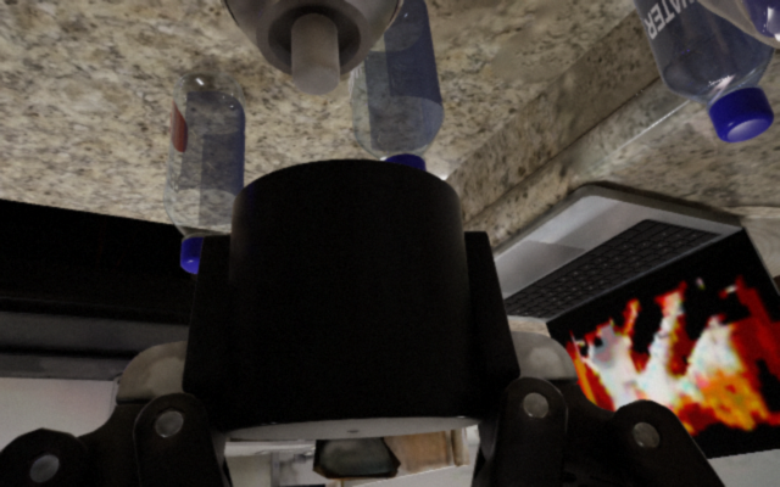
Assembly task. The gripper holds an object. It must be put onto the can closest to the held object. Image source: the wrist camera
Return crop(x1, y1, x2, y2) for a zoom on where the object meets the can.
crop(190, 10, 600, 420)
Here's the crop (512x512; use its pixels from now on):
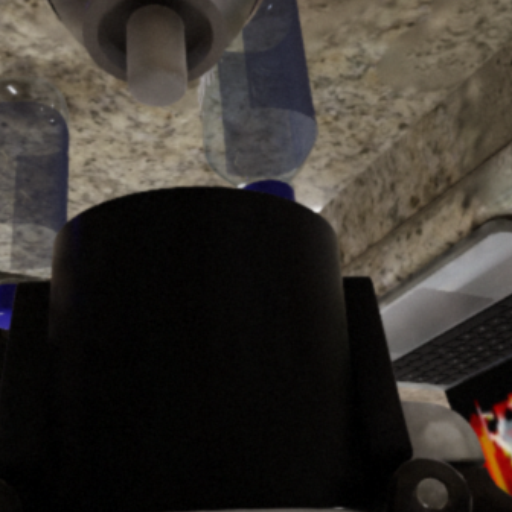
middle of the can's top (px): (158, 90)
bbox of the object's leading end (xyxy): [52, 184, 337, 305]
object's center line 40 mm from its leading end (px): (203, 478)
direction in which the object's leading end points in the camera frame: [-0.05, -0.93, 0.37]
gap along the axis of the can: 36.6 mm
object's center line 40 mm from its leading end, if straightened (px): (211, 474)
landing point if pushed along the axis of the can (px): (187, 99)
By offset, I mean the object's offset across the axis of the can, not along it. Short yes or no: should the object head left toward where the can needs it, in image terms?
Yes
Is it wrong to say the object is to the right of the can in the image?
No
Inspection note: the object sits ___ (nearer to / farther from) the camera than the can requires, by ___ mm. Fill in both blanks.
Farther from, 3.0 mm
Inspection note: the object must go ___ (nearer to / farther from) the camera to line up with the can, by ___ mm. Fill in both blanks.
Nearer to, 3.0 mm
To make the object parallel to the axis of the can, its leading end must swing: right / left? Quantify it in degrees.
left, 2°
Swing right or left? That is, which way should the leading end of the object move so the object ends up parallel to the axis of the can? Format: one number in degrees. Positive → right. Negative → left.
-2
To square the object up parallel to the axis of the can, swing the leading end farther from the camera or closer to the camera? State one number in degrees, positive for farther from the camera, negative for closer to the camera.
4
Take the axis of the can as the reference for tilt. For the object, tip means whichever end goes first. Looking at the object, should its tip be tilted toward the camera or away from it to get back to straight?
away
